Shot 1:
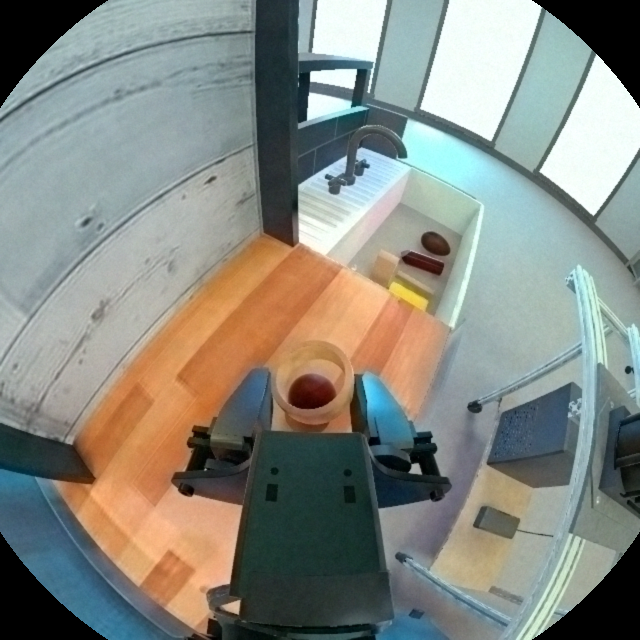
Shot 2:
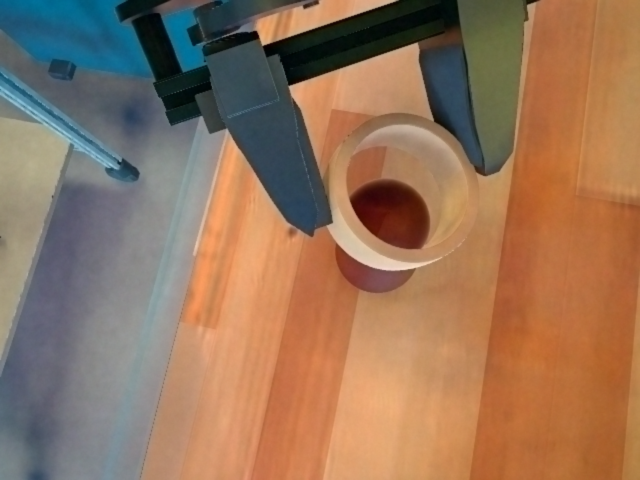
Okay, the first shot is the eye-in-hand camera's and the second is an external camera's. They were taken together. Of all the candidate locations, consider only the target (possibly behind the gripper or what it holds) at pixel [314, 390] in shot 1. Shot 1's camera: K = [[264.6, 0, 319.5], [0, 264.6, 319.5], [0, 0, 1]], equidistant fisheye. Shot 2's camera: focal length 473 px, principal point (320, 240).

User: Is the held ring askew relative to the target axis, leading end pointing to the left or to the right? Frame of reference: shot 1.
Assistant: right
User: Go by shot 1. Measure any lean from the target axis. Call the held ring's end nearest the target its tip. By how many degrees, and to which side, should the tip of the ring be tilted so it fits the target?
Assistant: 17° to the left
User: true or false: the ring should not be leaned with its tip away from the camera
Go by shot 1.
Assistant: false
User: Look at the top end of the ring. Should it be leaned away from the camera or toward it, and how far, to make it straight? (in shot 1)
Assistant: Toward the camera, 2 degrees
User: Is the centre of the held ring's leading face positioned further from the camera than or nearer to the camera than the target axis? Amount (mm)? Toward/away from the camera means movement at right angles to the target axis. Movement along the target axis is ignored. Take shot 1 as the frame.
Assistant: nearer, 1 mm
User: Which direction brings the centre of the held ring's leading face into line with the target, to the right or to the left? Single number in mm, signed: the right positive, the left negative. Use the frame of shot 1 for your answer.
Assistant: 0
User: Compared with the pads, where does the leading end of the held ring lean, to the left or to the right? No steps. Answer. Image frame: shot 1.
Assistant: right
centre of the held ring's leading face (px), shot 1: (316, 387)
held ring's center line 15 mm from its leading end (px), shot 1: (309, 376)
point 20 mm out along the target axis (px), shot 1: (316, 380)
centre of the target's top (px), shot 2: (387, 211)
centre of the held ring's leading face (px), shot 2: (388, 201)
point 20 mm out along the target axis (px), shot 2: (392, 192)
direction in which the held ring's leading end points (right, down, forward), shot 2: [-0.22, 0.19, 0.96]
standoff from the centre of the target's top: 10 mm
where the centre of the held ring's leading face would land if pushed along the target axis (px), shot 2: (386, 209)
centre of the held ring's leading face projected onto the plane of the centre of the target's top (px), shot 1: (314, 392)
